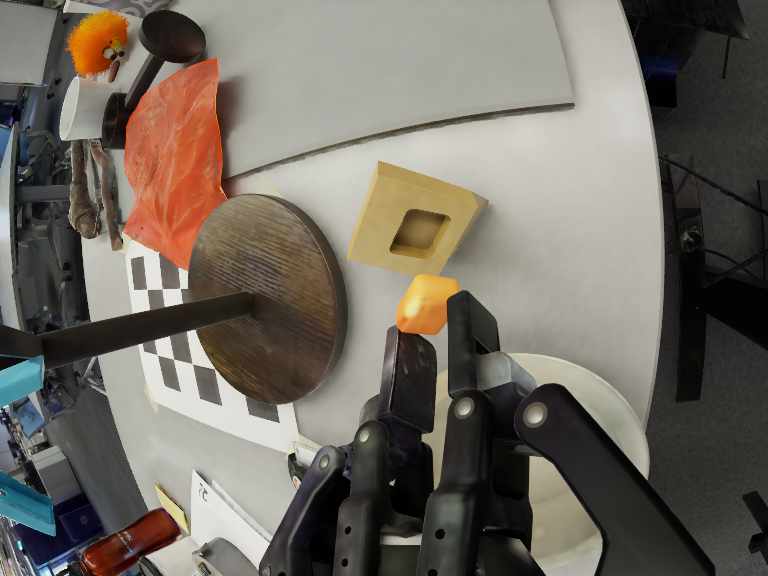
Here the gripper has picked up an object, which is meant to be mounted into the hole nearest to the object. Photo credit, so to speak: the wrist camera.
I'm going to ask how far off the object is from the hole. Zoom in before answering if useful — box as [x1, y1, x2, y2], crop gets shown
[340, 190, 500, 350]
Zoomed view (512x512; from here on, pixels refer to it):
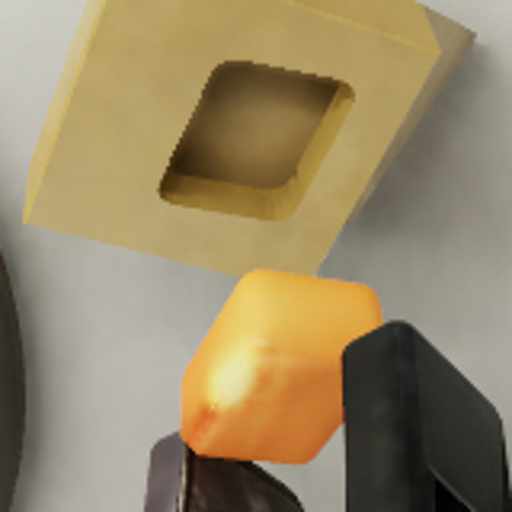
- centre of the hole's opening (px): (254, 144)
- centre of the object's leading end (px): (274, 327)
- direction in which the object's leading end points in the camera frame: [-0.01, -0.75, 0.67]
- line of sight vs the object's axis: 49°
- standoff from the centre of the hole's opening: 32.6 mm
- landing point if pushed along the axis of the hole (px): (252, 158)
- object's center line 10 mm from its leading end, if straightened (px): (282, 392)
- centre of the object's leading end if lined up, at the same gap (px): (277, 312)
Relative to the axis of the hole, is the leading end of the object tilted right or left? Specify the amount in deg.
right, 1°
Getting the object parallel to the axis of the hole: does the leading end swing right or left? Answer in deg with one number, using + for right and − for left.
-1
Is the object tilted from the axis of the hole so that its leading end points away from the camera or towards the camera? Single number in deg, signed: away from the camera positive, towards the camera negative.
-5
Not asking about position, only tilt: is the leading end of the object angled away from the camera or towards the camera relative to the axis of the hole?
towards
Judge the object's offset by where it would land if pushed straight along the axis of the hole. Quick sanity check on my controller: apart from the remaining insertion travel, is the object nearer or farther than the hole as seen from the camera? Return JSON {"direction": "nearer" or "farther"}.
{"direction": "farther"}
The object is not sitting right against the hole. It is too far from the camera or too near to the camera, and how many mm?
Too far from the camera, by 2.3 mm.
